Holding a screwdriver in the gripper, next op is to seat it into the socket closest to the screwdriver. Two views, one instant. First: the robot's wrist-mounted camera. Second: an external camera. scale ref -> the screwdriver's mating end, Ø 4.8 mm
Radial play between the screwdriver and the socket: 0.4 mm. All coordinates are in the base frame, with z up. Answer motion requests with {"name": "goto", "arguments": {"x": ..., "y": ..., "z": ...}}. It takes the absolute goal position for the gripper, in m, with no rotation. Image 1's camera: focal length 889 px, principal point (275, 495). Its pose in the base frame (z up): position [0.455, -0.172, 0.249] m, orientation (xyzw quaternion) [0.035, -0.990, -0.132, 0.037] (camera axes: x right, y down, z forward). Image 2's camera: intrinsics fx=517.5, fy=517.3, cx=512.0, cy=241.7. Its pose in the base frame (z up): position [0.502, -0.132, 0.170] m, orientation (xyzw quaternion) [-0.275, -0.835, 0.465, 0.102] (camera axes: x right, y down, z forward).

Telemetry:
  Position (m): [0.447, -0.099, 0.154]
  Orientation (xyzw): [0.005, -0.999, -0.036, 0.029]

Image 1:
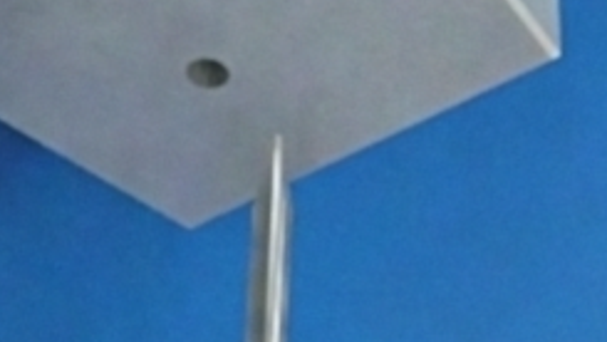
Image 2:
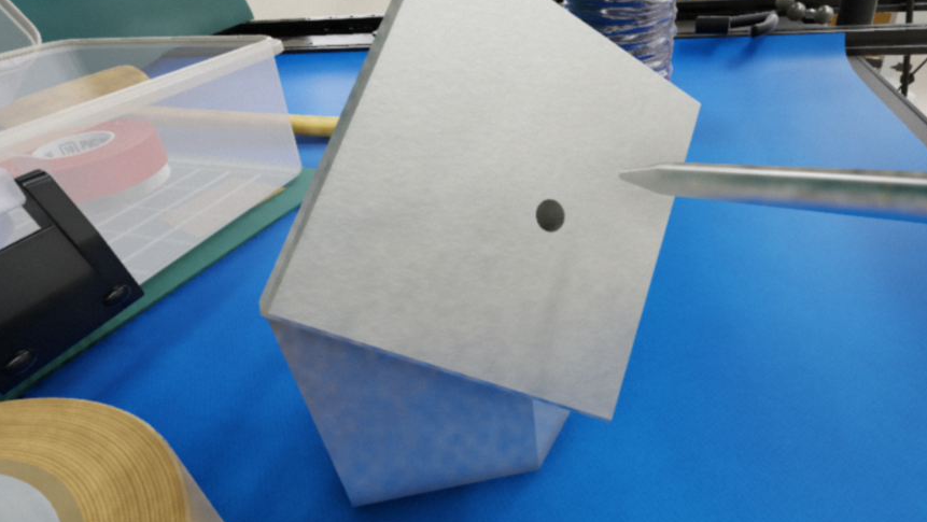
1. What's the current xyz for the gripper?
[0.447, -0.099, 0.154]

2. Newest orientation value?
[0.005, -0.999, -0.036, 0.029]
